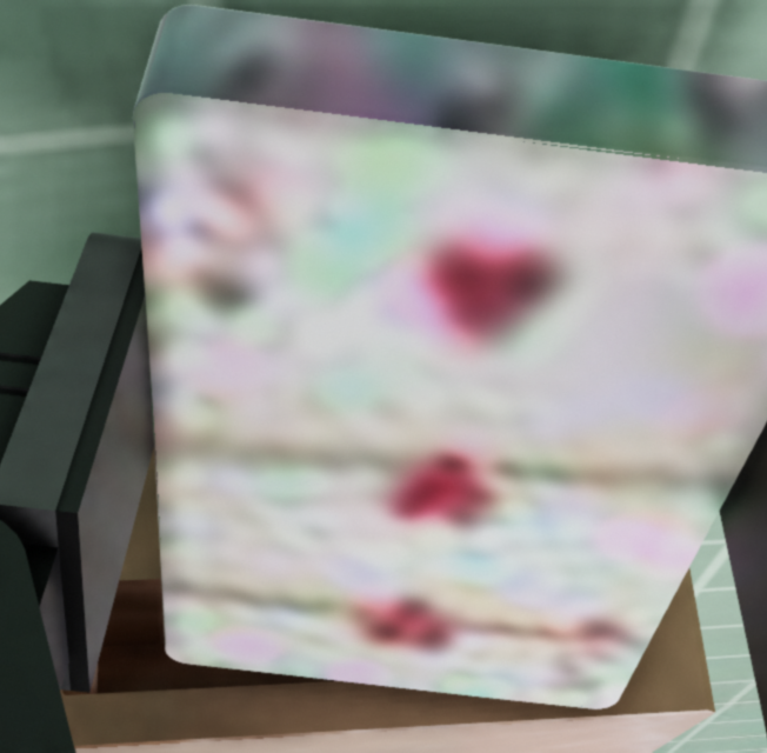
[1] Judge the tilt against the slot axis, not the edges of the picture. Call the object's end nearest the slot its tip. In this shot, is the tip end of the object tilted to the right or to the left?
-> It's tilted to the left.
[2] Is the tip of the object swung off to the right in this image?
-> No.
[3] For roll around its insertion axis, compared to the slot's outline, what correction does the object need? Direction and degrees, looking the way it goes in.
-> Counterclockwise 9°
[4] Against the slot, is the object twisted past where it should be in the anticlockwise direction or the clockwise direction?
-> clockwise
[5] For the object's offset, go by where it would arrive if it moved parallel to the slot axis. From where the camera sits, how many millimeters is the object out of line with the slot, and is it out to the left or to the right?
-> 14.2 mm, to the right
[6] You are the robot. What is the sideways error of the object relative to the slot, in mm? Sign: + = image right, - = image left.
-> +14.2 mm
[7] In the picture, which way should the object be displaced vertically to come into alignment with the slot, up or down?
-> Up
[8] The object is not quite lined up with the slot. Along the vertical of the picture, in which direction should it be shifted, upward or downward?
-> Upward
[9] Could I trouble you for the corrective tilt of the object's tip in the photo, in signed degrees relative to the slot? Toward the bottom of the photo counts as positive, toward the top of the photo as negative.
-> -15°
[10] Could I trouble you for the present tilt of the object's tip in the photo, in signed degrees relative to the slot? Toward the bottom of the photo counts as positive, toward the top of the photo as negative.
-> +15°
